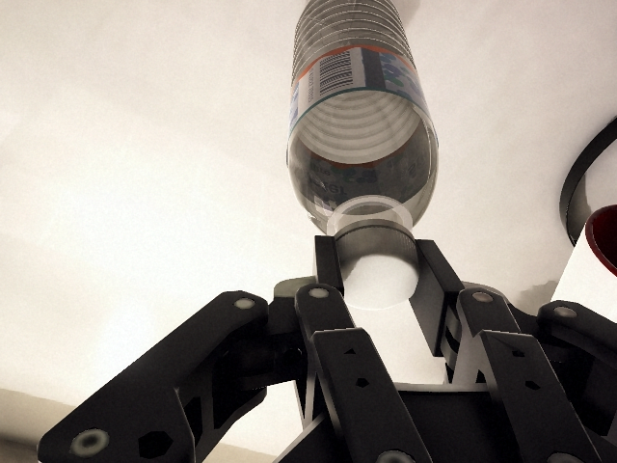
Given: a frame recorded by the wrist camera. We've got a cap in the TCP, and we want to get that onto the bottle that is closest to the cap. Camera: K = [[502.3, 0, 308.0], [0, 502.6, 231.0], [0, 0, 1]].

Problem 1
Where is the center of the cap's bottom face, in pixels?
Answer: x=371, y=250
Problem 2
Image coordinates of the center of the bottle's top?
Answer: x=369, y=230
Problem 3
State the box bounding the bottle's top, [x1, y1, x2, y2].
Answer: [326, 197, 412, 259]
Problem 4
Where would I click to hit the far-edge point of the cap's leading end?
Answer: x=374, y=279
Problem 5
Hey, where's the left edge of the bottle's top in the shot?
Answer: x=326, y=235
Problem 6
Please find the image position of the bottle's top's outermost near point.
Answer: x=366, y=198
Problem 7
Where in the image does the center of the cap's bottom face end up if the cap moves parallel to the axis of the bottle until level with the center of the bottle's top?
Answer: x=368, y=221
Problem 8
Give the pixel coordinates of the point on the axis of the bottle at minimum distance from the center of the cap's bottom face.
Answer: x=372, y=260
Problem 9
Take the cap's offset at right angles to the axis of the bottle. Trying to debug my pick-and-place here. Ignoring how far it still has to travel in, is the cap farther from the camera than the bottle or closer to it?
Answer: Closer
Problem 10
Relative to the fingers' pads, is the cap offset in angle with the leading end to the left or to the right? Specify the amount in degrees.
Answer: right, 2 deg
